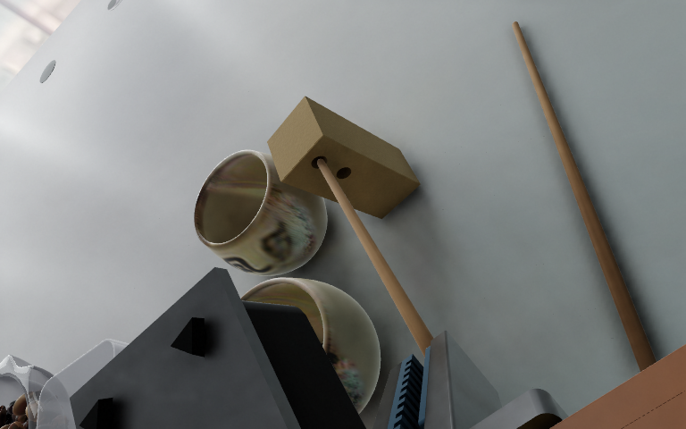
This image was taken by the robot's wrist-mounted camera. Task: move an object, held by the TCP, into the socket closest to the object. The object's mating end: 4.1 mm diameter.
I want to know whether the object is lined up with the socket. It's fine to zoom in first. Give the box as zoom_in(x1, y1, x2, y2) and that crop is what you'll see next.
zoom_in(260, 110, 360, 210)
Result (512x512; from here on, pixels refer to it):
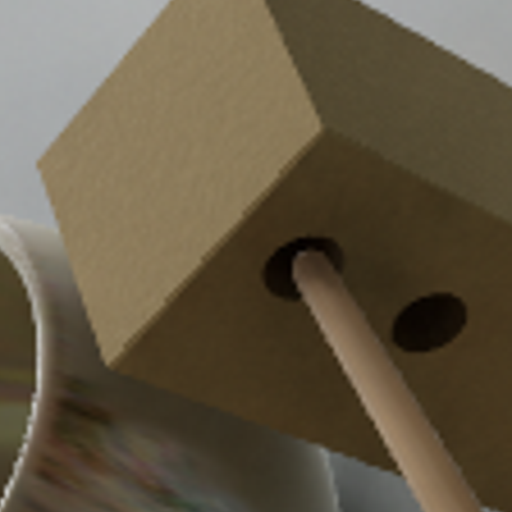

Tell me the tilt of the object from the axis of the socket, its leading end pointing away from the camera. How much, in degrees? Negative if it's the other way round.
6

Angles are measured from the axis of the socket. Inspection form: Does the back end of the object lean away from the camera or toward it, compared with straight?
The back end leans 6° toward the camera.

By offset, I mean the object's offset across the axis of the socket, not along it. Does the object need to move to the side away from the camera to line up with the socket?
Yes

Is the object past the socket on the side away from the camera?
No

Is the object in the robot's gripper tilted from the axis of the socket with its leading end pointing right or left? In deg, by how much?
left, 5°
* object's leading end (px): (305, 259)
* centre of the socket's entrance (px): (303, 268)
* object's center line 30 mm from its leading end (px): (420, 455)
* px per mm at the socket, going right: 10.3
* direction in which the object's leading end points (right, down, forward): [-0.37, -0.65, 0.67]
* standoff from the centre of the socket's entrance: 2.1 mm
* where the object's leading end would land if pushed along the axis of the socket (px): (299, 244)
